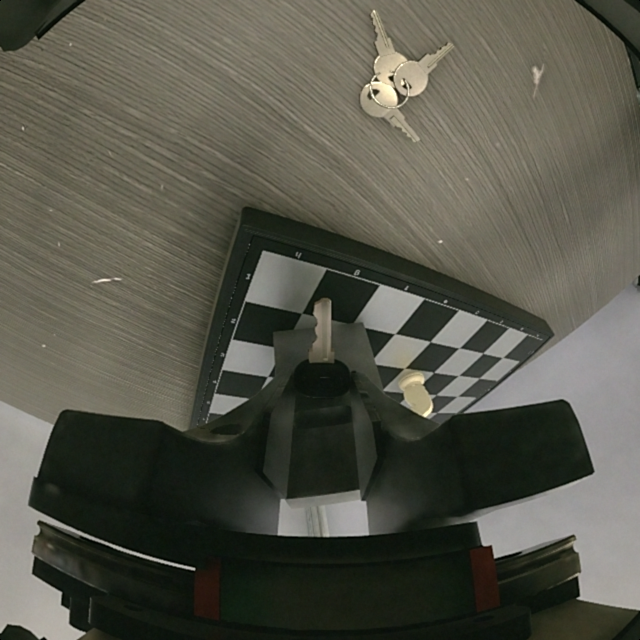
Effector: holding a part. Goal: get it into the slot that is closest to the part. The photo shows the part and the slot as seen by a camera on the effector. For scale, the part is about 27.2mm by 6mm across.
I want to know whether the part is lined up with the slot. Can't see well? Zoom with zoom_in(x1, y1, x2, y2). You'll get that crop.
zoom_in(240, 250, 450, 460)
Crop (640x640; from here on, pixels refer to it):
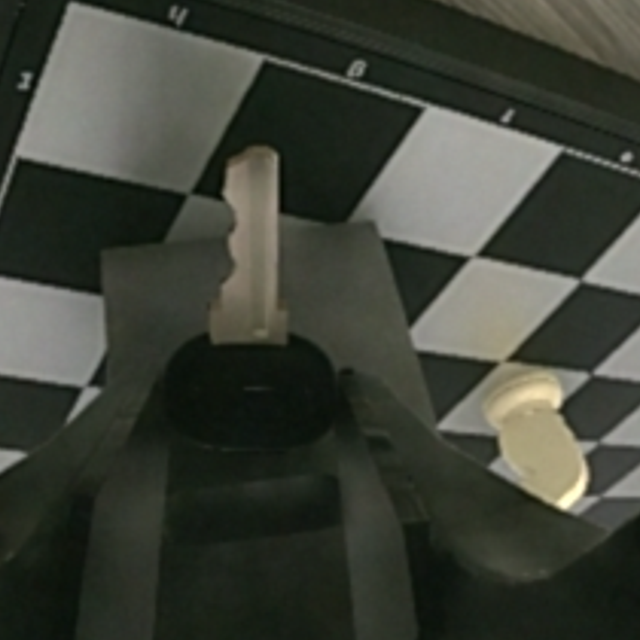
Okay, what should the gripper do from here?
Roll the part 10° counterclockwise, as seen from its back end. Move the part 8.0 mm to the near side. Then guide it straight in.
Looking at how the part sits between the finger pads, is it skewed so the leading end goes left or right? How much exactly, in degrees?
Left, 1°
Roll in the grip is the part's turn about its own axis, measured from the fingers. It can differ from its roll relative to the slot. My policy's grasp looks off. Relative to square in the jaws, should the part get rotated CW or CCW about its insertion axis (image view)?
CCW
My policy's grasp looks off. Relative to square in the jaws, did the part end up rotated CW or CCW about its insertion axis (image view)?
CW
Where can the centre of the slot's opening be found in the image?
(254, 509)
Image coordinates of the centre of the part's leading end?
(251, 442)
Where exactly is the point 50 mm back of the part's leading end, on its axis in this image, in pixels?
(247, 234)
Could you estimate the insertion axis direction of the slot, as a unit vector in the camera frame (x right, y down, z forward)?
[0.02, 0.69, 0.73]
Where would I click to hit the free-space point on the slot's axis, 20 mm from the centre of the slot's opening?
(253, 453)
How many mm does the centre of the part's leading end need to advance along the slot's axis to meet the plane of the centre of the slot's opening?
9.4 mm
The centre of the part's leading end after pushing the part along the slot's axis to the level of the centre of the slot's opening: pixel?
(251, 468)
